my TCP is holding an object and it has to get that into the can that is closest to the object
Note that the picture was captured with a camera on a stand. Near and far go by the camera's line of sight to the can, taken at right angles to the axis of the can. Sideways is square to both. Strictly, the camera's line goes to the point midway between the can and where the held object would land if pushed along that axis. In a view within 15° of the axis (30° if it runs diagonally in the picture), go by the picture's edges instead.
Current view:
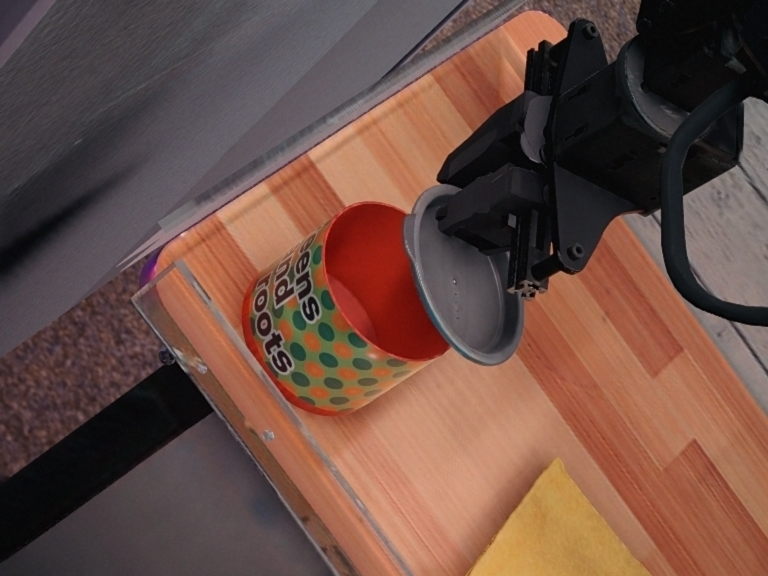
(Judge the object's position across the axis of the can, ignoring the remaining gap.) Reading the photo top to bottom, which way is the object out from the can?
Toward the bottom

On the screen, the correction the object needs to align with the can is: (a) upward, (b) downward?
(a) upward

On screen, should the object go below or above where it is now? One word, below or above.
above

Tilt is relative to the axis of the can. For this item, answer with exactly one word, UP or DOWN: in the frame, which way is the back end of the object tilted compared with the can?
DOWN

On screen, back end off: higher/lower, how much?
Lower, 12°

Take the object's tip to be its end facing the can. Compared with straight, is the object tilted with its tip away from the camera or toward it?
It's tilted with its tip toward the camera.
